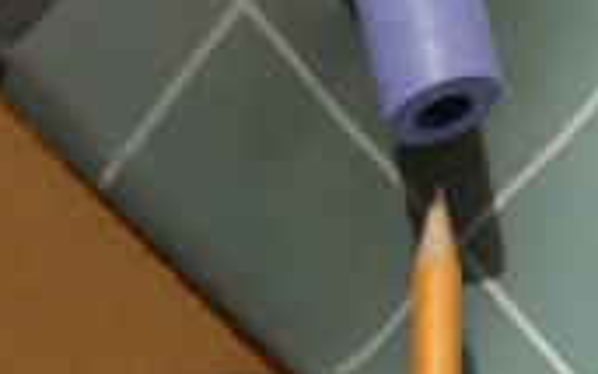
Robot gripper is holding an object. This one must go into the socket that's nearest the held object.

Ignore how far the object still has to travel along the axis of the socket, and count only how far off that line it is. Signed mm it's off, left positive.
3.0 mm
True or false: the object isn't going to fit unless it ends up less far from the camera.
True
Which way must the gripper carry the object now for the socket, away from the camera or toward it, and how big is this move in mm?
Toward the camera, 5.2 mm.
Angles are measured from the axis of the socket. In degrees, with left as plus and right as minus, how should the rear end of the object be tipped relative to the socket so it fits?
-13°
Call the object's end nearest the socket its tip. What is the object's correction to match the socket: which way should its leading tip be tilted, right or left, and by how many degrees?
Left, 13 degrees
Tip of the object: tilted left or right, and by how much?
Right by 13°
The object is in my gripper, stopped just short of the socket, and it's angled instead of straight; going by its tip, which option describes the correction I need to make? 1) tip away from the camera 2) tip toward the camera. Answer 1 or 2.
2
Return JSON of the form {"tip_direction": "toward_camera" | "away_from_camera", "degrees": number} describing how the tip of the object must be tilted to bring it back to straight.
{"tip_direction": "toward_camera", "degrees": 11}
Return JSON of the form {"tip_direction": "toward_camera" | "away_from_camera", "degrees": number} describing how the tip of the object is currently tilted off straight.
{"tip_direction": "away_from_camera", "degrees": 11}
